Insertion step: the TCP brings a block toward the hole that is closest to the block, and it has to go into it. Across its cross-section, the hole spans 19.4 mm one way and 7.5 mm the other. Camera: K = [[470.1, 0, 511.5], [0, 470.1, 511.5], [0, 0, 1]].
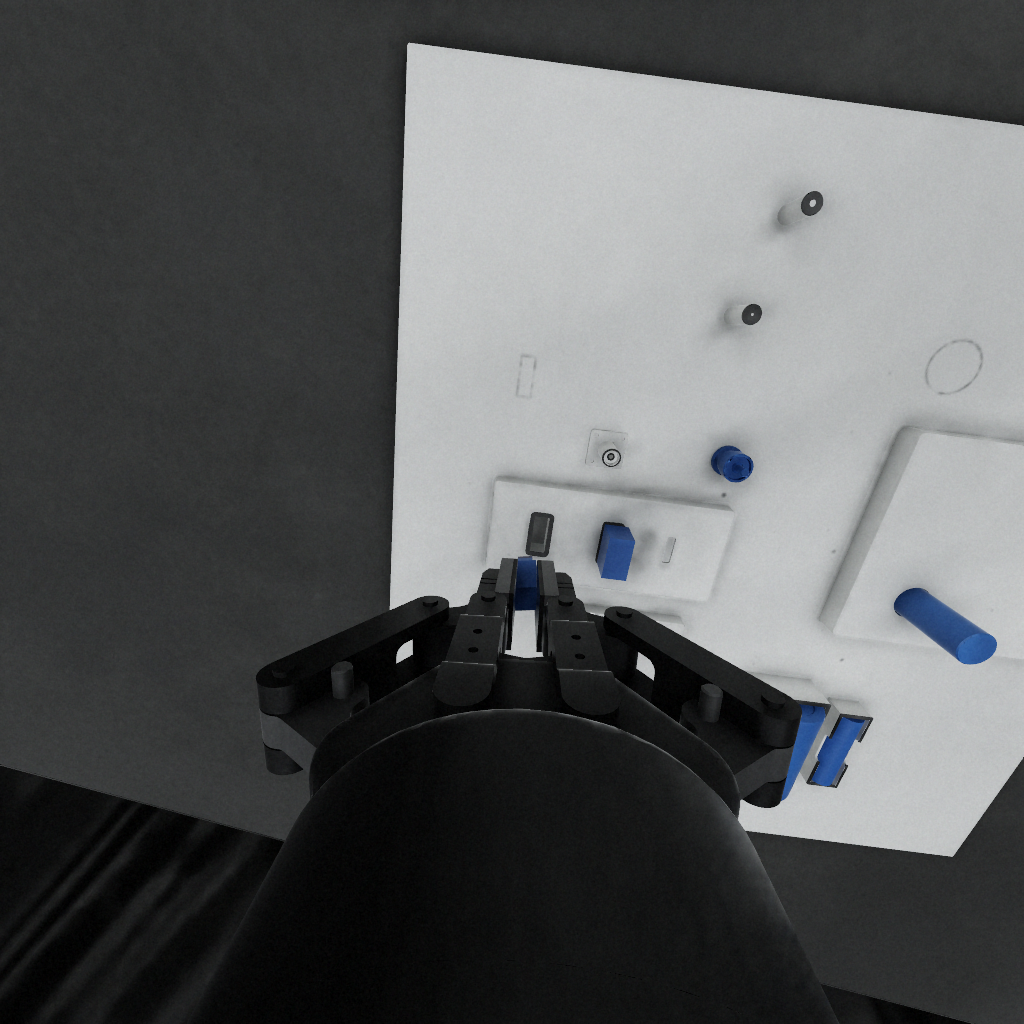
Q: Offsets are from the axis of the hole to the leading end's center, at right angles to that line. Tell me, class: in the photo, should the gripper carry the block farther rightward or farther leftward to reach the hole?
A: It should carry it farther rightward.

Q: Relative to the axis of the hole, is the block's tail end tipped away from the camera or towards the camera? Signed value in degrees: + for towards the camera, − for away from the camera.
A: 8.7

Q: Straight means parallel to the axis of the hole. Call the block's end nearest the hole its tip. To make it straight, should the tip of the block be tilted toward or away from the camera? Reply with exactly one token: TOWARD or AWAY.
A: TOWARD

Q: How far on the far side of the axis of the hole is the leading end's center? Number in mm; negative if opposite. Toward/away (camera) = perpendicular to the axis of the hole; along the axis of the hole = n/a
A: 7

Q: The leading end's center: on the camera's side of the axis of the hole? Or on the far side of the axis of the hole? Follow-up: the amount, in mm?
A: Far side, 7 mm

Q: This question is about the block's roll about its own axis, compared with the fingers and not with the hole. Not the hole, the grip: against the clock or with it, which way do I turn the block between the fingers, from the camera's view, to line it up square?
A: with

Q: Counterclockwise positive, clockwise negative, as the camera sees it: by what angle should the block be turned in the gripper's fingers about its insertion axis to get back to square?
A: -5.8°

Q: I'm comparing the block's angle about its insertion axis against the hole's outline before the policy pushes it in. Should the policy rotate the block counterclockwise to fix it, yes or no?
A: No.

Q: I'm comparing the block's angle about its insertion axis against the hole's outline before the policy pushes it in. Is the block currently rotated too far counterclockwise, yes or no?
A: Yes.
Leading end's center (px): (526, 575)
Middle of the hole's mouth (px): (539, 534)
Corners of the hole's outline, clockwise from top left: (534, 516), (550, 518), (544, 553), (529, 551)
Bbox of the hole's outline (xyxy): [529, 516, 550, 553]
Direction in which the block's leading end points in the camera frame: [0.03, -0.22, 0.98]
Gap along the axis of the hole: 27 mm
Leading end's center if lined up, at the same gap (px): (540, 560)
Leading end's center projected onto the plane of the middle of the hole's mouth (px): (526, 548)
